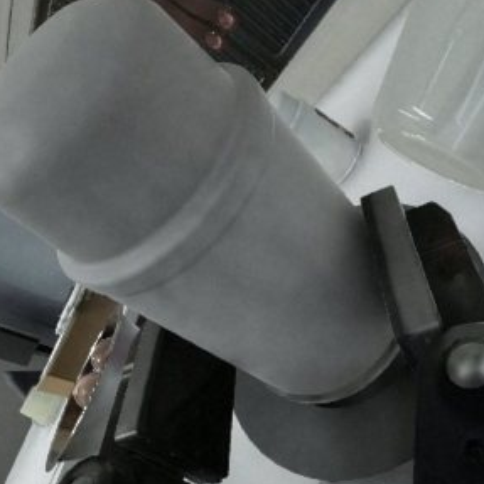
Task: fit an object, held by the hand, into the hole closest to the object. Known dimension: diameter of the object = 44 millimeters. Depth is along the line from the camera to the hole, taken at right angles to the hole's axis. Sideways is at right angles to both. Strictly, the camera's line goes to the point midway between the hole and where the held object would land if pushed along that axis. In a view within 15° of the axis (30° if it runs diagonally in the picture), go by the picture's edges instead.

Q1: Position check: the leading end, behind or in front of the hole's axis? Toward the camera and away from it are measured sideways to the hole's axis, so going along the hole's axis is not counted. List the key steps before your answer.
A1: Leading end at [326, 313], hole at [340, 323]
Gap along the axis ≈ 12.1 mm
Pushed straight in, it lands at [348, 331]
Its miss has a component of 11.2 px toward the viewer
Scale that way ≈ 3.11 px/mm
Offset = 11.2 / 3.11 = 3.6 mm
Answer: In front
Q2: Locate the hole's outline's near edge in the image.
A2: [400, 373]
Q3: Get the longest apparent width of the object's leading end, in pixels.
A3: 185
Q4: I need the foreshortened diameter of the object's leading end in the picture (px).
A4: 148
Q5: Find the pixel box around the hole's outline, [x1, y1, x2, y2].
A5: [270, 250, 422, 407]
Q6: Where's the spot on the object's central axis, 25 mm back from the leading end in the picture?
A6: [266, 263]
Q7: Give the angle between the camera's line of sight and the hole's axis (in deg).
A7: 36
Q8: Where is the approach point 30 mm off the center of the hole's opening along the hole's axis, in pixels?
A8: [277, 269]
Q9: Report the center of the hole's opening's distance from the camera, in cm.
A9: 11.4 cm
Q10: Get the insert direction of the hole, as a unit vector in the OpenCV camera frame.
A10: [0.46, 0.41, 0.78]
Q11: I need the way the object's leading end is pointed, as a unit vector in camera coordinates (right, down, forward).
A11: [0.46, 0.40, 0.79]
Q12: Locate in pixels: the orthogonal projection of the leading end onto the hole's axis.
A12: [318, 304]
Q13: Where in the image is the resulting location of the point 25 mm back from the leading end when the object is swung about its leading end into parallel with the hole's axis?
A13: [266, 261]
